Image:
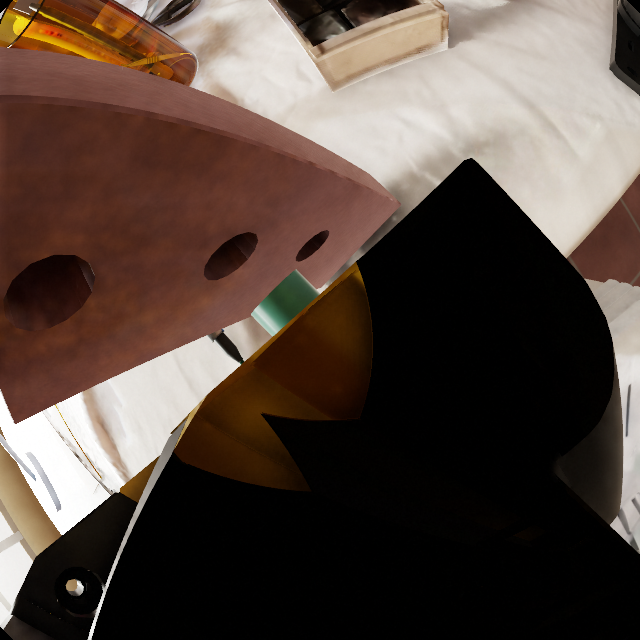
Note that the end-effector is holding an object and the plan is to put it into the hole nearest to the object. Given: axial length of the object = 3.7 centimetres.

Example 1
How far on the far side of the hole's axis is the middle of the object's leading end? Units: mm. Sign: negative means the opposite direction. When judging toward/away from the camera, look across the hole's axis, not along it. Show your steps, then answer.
Leading end at (272, 291), hole at (231, 257)
Gap along the axis ≈ 14.9 mm
Pushed straight in, it lands at (235, 248)
Its miss has a component of 4.2 px towards the camera
Scale that way ≈ 1.68 px/mm
Offset = 4.2 / 1.68 = 2.5 mm
=> -2.5

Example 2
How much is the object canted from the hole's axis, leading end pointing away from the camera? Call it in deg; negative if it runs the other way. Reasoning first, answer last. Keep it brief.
If it were straight, the object would be seen about 75° from end-on
It's seen about 85° from end-on
Its tail end leans 85 - 75 = 10° away from the camera, so its leading end points towards the camera
=> -10

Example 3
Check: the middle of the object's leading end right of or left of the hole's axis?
right
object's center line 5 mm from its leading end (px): (287, 306)
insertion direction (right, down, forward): [-0.66, -0.75, 0.10]
